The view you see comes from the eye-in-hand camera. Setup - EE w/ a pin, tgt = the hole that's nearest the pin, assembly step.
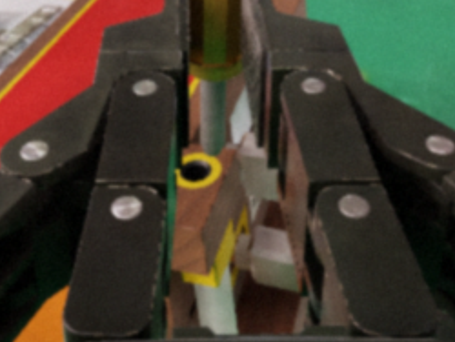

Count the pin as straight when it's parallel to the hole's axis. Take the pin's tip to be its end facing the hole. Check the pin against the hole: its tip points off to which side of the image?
Left
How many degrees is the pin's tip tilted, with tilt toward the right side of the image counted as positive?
-6.8°
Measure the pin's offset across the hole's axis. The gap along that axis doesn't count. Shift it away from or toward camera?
Away
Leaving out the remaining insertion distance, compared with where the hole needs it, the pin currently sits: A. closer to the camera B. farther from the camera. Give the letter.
A
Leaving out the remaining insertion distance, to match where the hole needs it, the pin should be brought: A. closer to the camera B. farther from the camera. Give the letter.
B
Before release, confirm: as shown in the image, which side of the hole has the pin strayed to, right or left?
Right
